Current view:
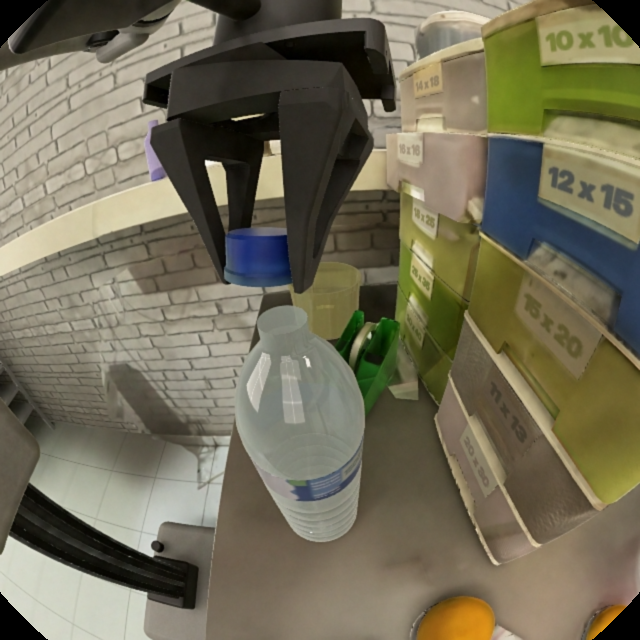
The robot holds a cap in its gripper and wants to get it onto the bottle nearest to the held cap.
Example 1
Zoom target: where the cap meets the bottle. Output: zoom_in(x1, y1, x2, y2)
zoom_in(180, 200, 360, 380)
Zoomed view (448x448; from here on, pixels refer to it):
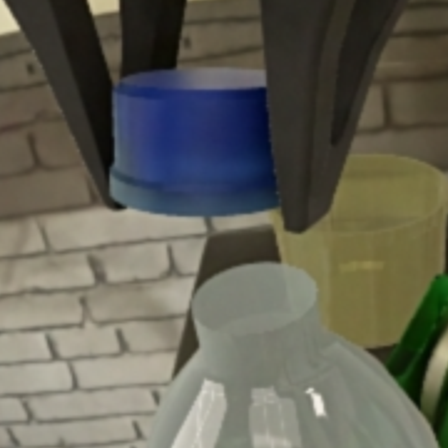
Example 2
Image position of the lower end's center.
[207, 186]
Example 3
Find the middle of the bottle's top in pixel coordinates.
[253, 296]
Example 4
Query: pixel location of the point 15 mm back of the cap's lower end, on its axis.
[207, 105]
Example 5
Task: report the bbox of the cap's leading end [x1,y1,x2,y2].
[111, 163, 305, 216]
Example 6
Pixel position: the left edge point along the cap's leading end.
[111, 189]
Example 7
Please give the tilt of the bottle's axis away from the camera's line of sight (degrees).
57
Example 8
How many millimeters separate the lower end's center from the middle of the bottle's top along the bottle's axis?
26.5 mm
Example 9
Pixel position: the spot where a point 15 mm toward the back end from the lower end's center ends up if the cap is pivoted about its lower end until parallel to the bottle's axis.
[194, 109]
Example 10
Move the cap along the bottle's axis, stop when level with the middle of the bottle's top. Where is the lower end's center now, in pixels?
[230, 306]
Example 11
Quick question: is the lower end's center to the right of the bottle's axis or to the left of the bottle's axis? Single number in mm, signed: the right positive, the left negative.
-5.0
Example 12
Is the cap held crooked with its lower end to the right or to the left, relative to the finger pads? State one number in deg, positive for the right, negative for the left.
-1
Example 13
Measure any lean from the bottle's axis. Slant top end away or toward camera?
toward
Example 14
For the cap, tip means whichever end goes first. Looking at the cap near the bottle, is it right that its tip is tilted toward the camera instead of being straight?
Yes
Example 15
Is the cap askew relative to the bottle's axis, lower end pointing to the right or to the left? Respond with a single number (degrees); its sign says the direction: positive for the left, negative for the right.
9
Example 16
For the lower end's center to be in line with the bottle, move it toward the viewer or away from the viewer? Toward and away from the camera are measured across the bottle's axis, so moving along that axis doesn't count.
away
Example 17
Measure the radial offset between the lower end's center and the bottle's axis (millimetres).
5.4
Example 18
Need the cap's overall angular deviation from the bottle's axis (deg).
12
